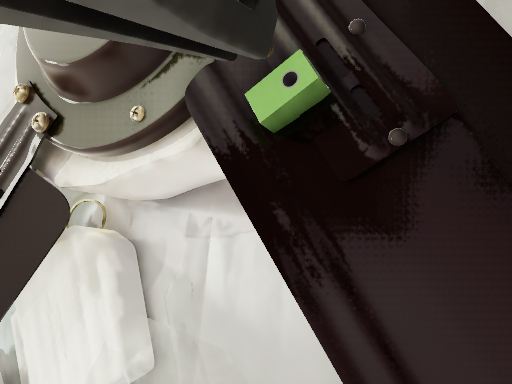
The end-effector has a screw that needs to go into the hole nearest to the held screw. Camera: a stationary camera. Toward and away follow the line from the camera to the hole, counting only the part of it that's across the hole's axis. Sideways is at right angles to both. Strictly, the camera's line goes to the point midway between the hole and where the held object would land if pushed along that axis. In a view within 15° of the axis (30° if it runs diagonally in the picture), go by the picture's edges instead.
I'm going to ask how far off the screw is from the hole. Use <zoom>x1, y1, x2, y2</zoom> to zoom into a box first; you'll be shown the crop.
<zoom>230, 10, 330, 110</zoom>
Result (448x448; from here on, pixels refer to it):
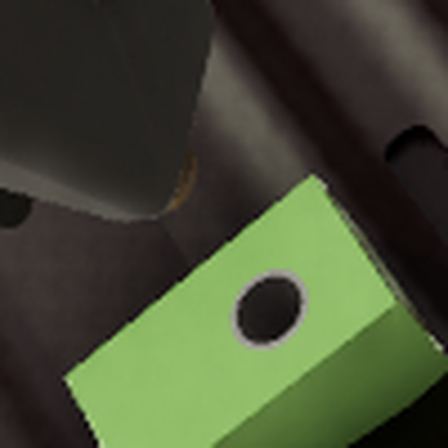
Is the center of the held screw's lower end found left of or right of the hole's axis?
Right
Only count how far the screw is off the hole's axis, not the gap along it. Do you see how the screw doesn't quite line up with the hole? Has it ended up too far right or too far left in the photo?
It's ended up too far right.
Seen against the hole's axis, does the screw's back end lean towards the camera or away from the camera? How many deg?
Unclear from this view: probably between 9 degrees towards and 20 degrees away. A closer look or another angle would help.
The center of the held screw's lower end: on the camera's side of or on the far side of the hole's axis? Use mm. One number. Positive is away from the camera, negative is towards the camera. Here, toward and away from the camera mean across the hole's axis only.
1.0
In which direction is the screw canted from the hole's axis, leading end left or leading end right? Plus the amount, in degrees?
Can't tell exactly from this view: probably between 11 degrees left and 18 degrees right. A closer look or another angle would help.
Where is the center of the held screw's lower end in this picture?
(170, 181)
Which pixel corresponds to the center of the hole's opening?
(269, 309)
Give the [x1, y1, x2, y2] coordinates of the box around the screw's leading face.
[140, 147, 201, 215]
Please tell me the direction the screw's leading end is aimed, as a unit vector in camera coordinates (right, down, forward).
[0.52, 0.11, 0.85]
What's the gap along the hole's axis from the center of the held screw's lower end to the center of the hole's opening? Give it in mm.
17.5 mm
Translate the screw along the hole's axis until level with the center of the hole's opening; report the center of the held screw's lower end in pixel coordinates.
(274, 289)
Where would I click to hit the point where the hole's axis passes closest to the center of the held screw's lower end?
(164, 203)
